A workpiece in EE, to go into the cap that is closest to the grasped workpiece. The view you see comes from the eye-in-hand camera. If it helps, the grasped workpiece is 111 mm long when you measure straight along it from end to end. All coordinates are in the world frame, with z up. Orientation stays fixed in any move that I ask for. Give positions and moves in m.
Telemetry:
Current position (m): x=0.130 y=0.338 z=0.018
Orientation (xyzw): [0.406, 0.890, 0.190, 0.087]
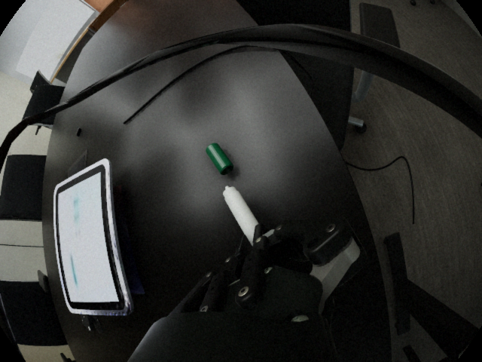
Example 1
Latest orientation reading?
[0.406, 0.890, 0.190, 0.087]
